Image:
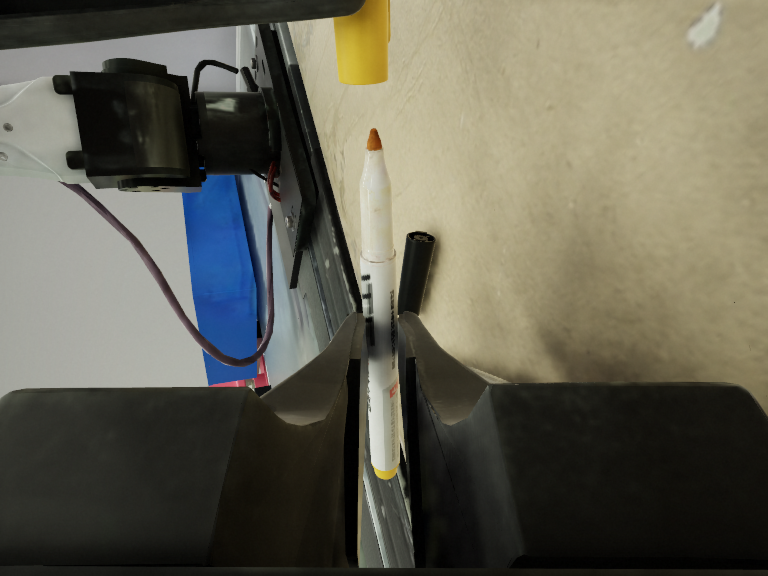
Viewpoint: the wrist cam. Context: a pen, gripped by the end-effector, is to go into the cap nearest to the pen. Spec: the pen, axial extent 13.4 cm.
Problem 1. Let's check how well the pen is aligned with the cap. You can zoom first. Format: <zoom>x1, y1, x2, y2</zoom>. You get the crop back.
<zoom>260, 10, 510, 260</zoom>
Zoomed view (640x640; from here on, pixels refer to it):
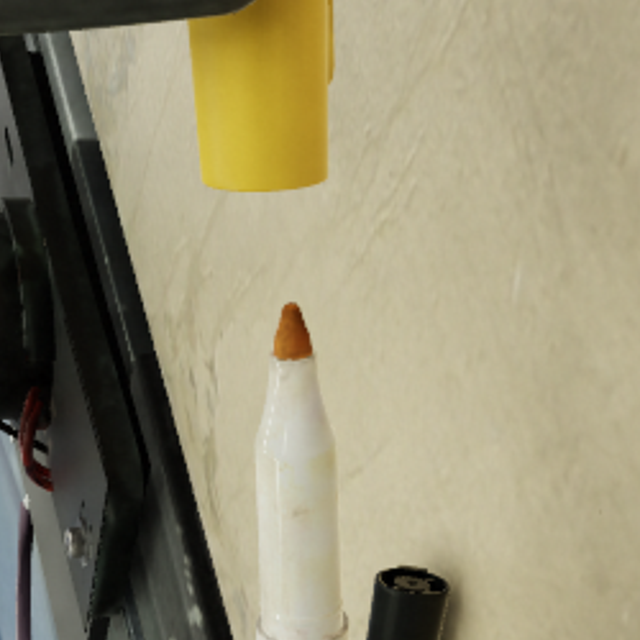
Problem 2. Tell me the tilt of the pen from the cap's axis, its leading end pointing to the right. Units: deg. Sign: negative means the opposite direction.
0
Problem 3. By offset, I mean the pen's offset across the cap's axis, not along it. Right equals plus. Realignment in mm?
-1.8 mm
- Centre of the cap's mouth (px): [265, 179]
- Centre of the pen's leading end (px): [291, 303]
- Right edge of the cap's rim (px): [320, 177]
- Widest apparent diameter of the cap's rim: 109 px
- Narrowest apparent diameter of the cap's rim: 21 px
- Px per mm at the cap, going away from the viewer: 2.3
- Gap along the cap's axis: 10.3 mm
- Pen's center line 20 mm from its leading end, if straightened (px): [300, 510]
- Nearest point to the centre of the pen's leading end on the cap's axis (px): [271, 302]
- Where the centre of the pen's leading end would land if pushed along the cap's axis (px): [286, 179]
